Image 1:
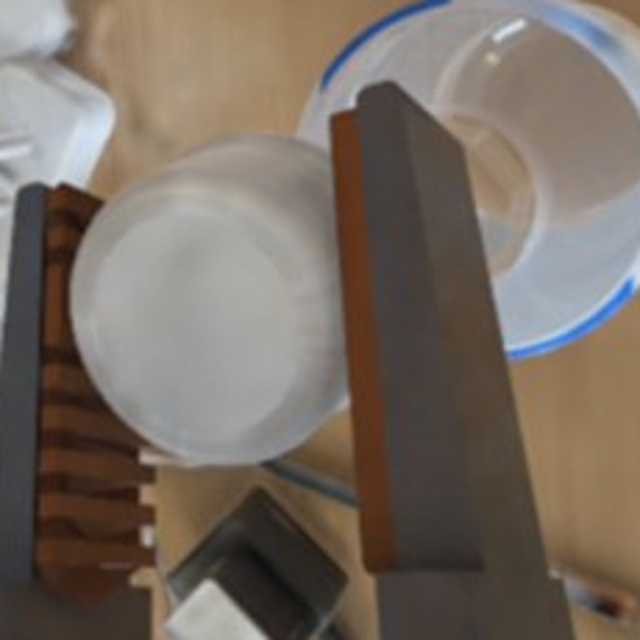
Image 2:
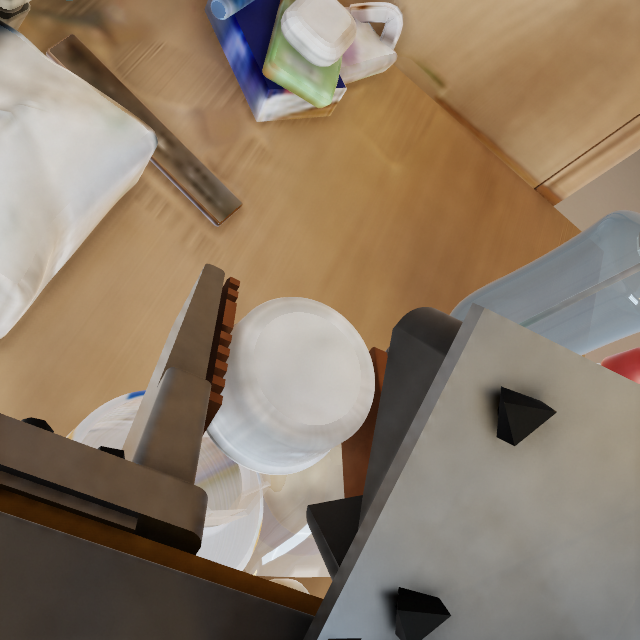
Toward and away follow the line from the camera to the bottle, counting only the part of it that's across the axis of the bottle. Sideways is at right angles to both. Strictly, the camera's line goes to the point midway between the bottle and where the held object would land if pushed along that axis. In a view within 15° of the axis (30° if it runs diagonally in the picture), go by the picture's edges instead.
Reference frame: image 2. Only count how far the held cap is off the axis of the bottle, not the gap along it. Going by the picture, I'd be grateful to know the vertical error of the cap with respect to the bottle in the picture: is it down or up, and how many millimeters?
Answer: Up, 8 mm
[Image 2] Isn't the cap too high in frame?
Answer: Yes
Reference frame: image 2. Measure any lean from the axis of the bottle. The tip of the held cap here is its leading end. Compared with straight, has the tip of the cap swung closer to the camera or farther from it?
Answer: farther
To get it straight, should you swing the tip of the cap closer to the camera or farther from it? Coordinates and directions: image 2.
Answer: closer
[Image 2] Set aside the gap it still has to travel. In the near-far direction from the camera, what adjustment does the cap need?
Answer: Move it farther from the camera.
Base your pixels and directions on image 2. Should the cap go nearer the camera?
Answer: No
